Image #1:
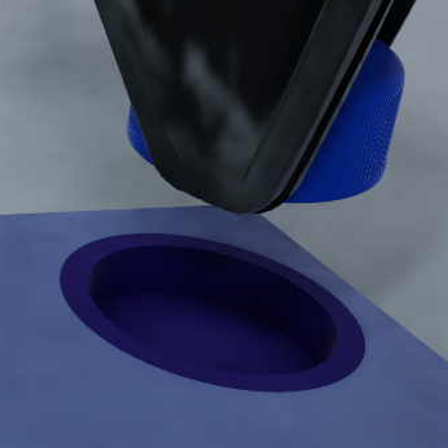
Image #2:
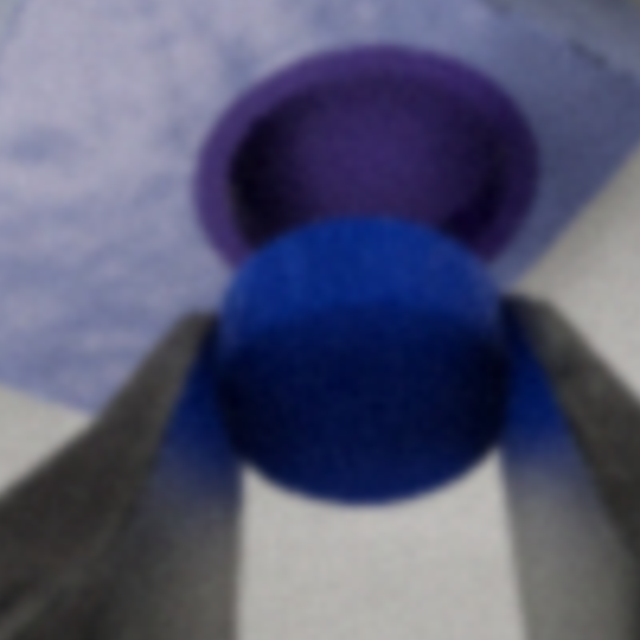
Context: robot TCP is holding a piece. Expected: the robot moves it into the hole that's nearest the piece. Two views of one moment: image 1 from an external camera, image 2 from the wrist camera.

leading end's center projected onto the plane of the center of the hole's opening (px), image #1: (207, 313)

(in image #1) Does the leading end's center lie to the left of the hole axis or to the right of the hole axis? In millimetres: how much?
left, 0.5 mm

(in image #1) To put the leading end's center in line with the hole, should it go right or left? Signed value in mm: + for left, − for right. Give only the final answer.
-0.5

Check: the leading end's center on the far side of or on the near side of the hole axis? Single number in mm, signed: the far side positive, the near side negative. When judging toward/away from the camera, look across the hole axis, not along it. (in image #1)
-2.7

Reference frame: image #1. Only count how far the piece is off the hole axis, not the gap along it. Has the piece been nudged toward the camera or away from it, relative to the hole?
Toward it
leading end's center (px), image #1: (255, 146)
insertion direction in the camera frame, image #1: [-0.21, 0.81, 0.55]
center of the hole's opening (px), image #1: (213, 305)
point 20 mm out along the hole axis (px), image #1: (255, 160)
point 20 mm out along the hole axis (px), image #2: (385, 309)
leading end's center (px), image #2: (362, 330)
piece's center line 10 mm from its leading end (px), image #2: (364, 397)

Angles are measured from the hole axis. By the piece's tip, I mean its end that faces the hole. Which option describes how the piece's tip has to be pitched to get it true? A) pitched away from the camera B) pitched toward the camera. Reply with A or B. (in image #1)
B

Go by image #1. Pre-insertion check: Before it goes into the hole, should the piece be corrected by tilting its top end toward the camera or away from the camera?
Its top end should be tilted 2.9° away from the camera.
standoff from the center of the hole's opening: 22.6 mm
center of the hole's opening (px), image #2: (367, 188)
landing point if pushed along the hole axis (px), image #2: (344, 191)
